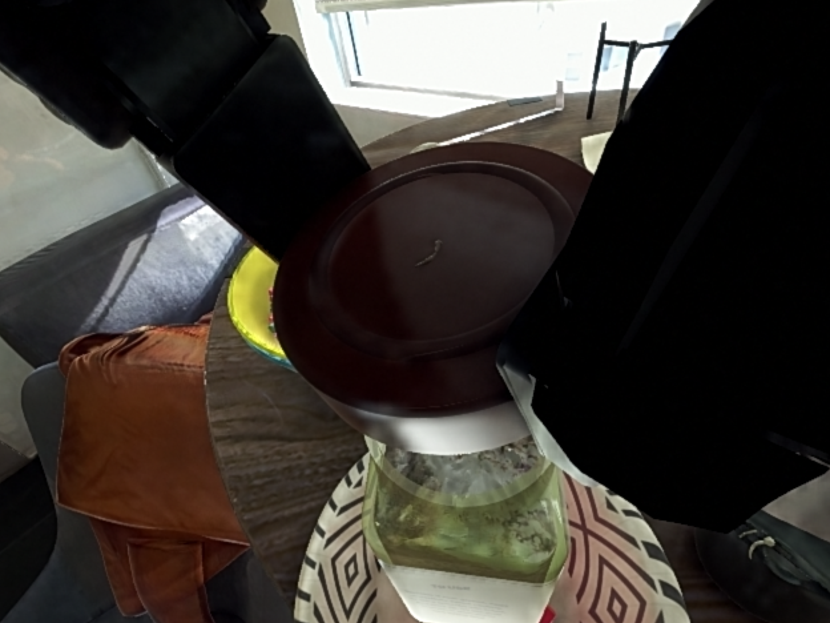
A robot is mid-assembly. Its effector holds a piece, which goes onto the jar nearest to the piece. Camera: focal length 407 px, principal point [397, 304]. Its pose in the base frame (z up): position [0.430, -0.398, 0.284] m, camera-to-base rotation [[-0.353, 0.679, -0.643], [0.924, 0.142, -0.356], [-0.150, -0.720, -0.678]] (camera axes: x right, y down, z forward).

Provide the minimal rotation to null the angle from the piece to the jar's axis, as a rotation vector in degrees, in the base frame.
[-3, -10, 0]

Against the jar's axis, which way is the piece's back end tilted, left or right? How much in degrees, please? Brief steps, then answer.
Lower end at [449, 302]
10 mm back along its center line: [437, 257]
If it were straight, that would be at [444, 248]
The difference has a component of 8.0 px left
At about 7.64 px/mm, that's 8.0 / 7.64 = 1.0 mm
Its back end leans asin(1.0 / 10) = 6° that way, so its lower end points right
Answer: 6 degrees left

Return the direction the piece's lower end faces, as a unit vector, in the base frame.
[-0.18, 0.05, -0.98]

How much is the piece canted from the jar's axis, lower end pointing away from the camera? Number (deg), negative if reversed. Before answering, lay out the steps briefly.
If it were straight, the piece would be seen about 47° from end-on
It's seen about 38° from end-on
Its back end leans 47 - 38 = 9° towards the camera, so its lower end points away from the camera
Answer: 9

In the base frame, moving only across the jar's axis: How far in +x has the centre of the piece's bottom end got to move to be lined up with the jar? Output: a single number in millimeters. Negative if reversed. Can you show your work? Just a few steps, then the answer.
Move right ≈ -0.1 mm, along [-0.33, 0.95, 0.00]
Move away from the camera ≈ 0.2 mm, along [-0.95, -0.33, 0.00]
x: -0.1 × -0.33 + 0.2 × -0.95 = -0.2 mm
Answer: -0.2

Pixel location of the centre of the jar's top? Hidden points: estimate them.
[458, 404]

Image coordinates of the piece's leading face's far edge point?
[439, 206]

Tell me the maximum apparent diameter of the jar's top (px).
201

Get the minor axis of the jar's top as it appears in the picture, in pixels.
174

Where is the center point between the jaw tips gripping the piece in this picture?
[465, 316]

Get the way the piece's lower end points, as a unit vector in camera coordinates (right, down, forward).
[0.26, 0.60, 0.76]

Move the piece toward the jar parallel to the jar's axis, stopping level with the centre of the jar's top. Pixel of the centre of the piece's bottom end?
[458, 405]
